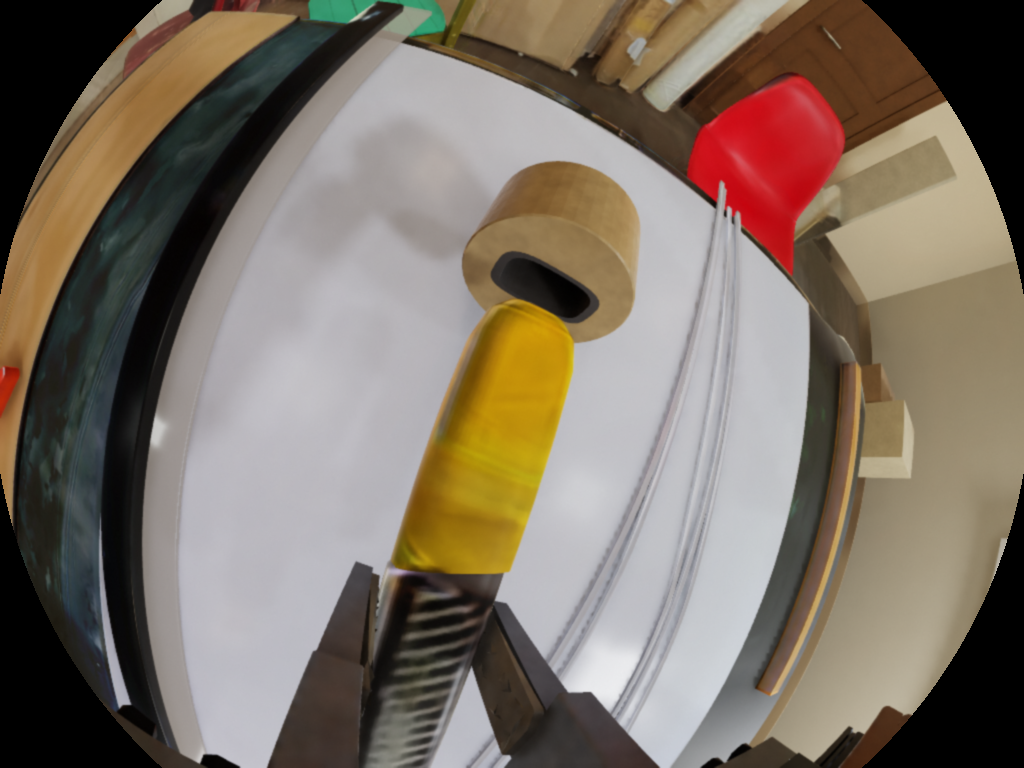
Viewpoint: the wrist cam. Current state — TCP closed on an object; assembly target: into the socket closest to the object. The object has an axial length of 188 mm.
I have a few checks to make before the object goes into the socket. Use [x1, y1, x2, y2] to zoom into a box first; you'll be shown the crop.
[210, 100, 790, 680]
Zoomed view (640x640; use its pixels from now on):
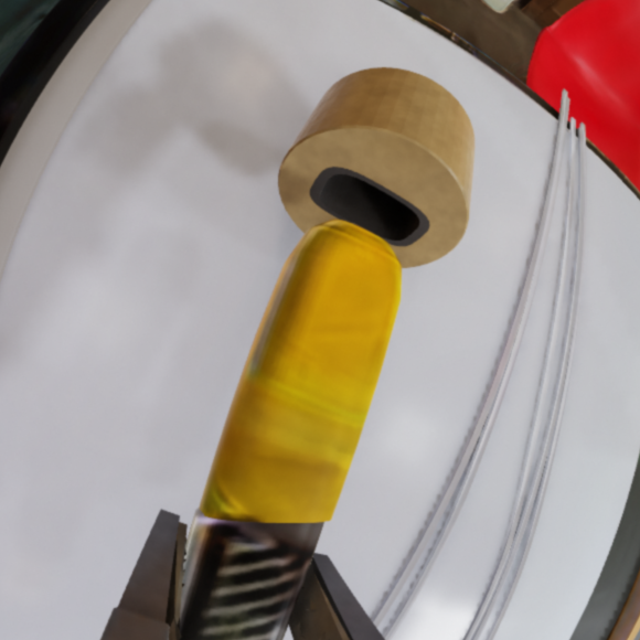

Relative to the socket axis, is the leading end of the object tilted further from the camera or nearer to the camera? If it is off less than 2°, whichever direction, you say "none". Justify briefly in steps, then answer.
If it were straight, the object would be seen about 51° from end-on
It's seen about 58° from end-on
Its tail end leans 58 - 51 = 7° further from the camera, so its leading end points nearer to the camera
=> Nearer

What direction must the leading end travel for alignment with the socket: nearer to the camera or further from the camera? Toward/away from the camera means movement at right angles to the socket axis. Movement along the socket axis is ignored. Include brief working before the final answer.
Leading end at [360, 231], socket at [369, 209]
Gap along the axis ≈ 18.0 mm
Pushed straight in, it lands at [376, 185]
Its miss has a component of 24.8 px nearer to the camera
Scale that way ≈ 2.4 px/mm
Offset = 24.8 / 2.4 = 10.3 mm
=> Further
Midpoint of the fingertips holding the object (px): [236, 565]
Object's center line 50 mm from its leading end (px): [296, 428]
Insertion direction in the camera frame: [0.29, -0.84, 0.45]
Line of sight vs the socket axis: 47°
